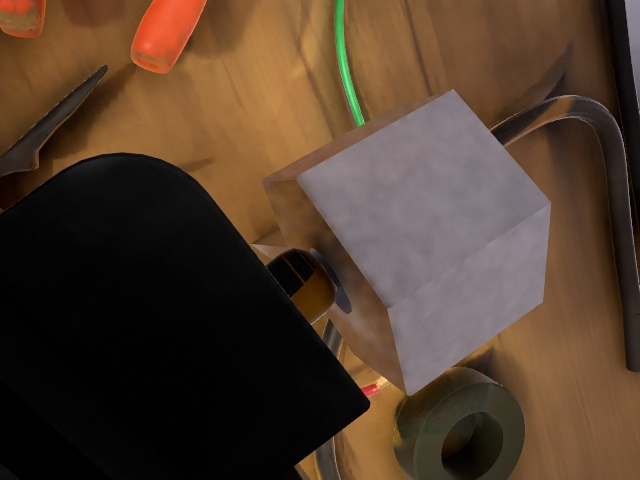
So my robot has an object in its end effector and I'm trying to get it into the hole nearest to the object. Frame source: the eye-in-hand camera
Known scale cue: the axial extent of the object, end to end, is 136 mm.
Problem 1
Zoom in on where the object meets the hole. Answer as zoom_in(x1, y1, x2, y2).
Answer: zoom_in(240, 190, 440, 390)
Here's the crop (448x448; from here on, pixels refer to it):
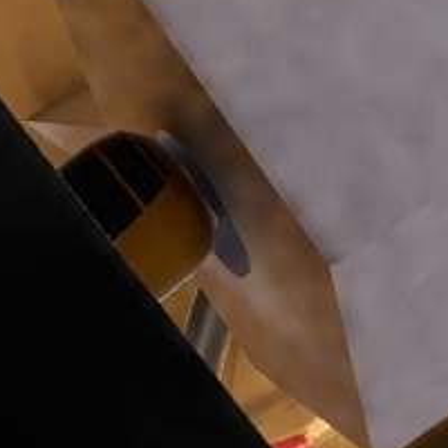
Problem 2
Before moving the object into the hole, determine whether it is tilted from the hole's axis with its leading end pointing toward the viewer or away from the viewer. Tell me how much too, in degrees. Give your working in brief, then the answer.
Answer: If it were straight, the object would be seen about 77° from end-on
It's seen about 85° from end-on
Its rear end leans 85 - 77 = 8° away from the viewer, so its leading end points toward the viewer
=> Toward, 8°
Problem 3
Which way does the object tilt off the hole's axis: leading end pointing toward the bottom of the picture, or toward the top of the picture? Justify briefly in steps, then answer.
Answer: Leading end at (188, 173)
10 mm back along its center line: (104, 240)
If it were straight, that would be at (97, 229)
The difference has a component of 13.0 px toward the bottom of the picture
At about 10.85 px/mm, that's 13.0 / 10.85 = 1.2 mm
Its rear end leans asin(1.2 / 10) = 7° that way, so its leading end points toward the top of the picture
=> Up
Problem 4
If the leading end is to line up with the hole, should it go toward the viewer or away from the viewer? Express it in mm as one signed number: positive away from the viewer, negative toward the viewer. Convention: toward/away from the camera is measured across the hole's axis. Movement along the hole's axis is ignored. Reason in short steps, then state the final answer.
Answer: Leading end at (188, 173), hole at (200, 205)
Gap along the axis ≈ 0.6 mm
Pushed straight in, it lands at (193, 170)
Its miss has a component of 11.4 px toward the viewer
Scale that way ≈ 2.28 px/mm
Offset = 11.4 / 2.28 = 5.0 mm
=> 5.0
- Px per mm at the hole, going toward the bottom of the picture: 10.3
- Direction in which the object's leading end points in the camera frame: [0.78, -0.61, 0.11]
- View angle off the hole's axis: 78°
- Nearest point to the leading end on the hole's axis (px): (196, 207)
